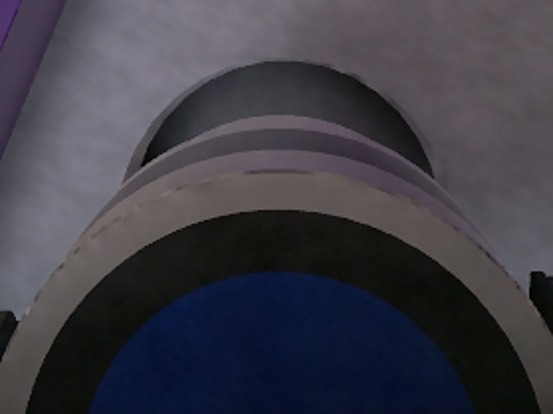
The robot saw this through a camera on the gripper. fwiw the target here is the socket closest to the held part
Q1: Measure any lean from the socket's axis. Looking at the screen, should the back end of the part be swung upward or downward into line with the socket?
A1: upward
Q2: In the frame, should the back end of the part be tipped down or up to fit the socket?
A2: up
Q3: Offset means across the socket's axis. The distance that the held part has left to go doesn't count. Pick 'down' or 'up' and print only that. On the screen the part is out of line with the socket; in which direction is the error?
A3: down
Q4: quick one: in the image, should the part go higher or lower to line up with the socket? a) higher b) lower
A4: a
